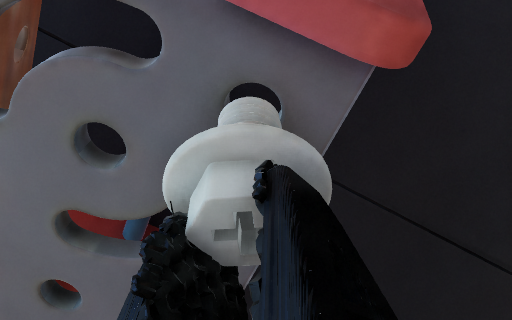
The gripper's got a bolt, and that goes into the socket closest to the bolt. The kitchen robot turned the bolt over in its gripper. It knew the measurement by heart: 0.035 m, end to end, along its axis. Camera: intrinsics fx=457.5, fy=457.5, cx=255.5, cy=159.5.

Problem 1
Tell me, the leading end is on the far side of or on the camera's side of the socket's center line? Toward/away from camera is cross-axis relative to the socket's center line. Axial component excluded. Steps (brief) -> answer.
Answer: Leading end at (250,116), socket at (252,111)
Gap along the axis ≈ 10.4 mm
Pushed straight in, it lands at (256,99)
Its miss has a component of 11.8 px towards the camera
Scale that way ≈ 3.47 px/mm
Offset = 11.8 / 3.47 = 3.4 mm
Answer: camera's side
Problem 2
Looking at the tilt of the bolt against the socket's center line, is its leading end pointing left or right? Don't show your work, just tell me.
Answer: left
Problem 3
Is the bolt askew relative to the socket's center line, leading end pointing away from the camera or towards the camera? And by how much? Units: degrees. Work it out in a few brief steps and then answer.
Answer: If it were straight, the bolt would be seen about 26° from end-on
It's seen about 37° from end-on
Its tail end leans 37 - 26 = 11° away from the camera, so its leading end points towards the camera
Answer: towards, 11°
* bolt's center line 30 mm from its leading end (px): (247,211)
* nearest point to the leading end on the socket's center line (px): (246,128)
